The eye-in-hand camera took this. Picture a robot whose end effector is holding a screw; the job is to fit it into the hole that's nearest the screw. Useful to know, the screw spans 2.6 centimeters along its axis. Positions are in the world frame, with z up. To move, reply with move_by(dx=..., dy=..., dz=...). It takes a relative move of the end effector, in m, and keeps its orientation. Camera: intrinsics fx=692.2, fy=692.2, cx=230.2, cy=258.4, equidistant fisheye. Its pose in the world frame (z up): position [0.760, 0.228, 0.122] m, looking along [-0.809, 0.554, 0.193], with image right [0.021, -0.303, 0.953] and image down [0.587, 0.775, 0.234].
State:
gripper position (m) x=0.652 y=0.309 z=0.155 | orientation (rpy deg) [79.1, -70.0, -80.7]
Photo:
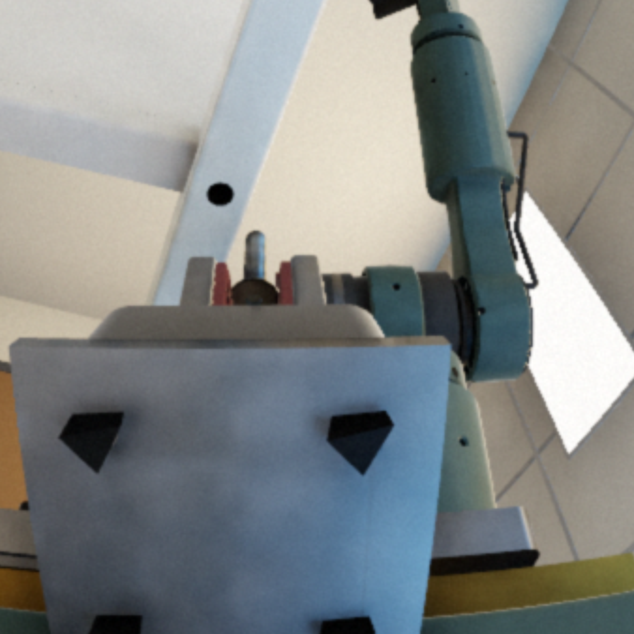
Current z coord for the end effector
0.155
